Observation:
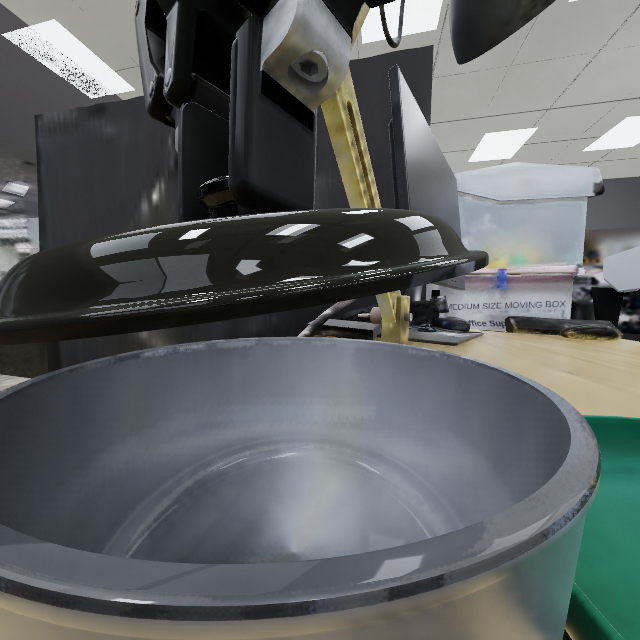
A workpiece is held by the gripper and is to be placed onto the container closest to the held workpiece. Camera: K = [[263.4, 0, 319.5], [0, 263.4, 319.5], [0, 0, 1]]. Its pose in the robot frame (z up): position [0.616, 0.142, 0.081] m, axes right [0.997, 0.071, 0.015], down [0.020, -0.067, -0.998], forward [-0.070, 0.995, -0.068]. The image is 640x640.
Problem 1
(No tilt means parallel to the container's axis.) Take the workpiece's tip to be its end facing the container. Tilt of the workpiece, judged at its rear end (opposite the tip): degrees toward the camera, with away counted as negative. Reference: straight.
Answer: 7°
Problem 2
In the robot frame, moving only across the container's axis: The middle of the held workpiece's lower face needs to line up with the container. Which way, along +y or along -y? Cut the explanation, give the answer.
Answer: -y
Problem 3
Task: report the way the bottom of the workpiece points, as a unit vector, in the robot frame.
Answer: [0.13, 0.15, -0.98]
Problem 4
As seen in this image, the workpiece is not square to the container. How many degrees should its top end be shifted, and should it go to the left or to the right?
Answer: 9 degrees, to the right
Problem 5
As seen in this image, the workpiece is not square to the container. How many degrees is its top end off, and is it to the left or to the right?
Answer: 9 degrees, to the left
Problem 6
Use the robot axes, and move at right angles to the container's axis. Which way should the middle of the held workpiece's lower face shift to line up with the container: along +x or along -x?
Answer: +x
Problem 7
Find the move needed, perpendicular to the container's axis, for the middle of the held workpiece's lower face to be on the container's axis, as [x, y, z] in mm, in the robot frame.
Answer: [11.4, -8.9, 0.0]
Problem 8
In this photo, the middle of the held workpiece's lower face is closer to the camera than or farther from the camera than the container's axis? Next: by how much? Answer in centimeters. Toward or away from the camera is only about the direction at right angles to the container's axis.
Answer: 1.1 cm farther
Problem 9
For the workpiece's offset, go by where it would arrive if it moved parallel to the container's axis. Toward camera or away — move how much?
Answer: 11 mm toward the camera.
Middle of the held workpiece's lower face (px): (265, 283)
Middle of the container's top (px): (295, 364)
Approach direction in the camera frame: [-0.02, 1.00, 0.07]
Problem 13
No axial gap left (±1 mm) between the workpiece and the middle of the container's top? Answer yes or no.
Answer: No
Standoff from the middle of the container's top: 2.4 cm
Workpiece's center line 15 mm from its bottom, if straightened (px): (265, 236)
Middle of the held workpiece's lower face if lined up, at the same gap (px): (296, 281)
